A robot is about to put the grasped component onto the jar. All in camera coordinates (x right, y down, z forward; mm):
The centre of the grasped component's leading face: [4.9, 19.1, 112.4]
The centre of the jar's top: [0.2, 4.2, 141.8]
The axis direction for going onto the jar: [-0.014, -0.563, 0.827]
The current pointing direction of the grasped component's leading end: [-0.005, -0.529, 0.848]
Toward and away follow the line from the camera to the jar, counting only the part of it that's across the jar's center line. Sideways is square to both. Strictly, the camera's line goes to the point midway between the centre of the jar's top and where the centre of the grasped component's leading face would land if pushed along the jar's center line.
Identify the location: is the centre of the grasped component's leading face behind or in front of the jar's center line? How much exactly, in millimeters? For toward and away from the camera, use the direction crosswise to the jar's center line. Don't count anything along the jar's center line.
in front, 4.0 mm
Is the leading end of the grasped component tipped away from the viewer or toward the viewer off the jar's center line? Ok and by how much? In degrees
away, 2°
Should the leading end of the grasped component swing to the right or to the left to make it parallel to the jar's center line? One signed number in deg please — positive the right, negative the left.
0
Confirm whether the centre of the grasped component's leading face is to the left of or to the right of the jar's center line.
right
